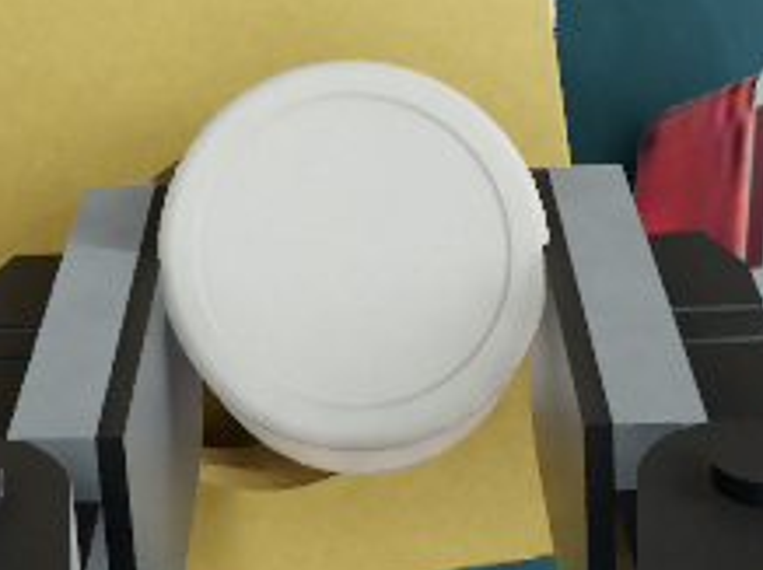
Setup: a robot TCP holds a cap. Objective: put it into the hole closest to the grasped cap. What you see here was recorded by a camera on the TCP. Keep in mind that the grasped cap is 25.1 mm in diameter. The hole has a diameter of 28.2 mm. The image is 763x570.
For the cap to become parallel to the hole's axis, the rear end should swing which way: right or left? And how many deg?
right, 15°

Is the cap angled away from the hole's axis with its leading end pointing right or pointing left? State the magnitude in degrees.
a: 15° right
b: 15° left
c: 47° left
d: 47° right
a

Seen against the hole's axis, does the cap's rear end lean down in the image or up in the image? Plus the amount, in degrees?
up, 16°

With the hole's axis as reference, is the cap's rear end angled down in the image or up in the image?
up

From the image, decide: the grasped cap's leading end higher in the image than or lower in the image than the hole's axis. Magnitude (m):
higher, 0.0020 m

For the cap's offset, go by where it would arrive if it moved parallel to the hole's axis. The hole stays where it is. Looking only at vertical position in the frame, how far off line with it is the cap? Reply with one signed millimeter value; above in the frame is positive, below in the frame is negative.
+2.0 mm
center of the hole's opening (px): (268, 311)
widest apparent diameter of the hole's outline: 360 px
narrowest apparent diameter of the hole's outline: 343 px
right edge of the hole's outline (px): (439, 307)
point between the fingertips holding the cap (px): (360, 342)
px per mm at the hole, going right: 12.3
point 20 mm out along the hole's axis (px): (331, 354)
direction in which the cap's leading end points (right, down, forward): [0.11, 0.33, 0.94]
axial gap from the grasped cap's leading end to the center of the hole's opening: 0.0095 m
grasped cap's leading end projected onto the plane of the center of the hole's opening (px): (325, 284)
